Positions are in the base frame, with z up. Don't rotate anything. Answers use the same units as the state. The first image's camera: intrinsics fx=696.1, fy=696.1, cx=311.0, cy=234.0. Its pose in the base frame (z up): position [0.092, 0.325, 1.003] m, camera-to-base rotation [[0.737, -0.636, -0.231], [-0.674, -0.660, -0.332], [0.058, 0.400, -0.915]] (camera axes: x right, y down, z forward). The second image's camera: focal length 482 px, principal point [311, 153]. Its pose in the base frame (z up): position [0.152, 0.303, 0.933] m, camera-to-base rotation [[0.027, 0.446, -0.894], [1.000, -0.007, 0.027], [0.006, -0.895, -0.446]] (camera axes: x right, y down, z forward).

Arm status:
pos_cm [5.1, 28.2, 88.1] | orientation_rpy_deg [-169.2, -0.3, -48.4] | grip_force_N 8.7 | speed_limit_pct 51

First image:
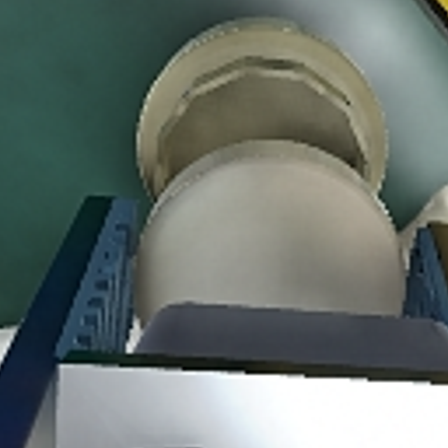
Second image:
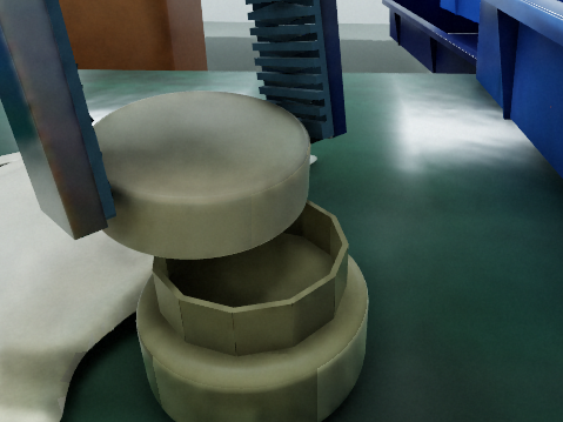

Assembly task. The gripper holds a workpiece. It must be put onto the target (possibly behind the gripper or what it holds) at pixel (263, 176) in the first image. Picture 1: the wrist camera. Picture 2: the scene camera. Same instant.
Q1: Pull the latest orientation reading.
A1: [-169.2, -0.3, -48.4]
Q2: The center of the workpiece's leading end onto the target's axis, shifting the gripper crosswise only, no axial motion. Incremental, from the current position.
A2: [1.0, 1.2, 0.0]
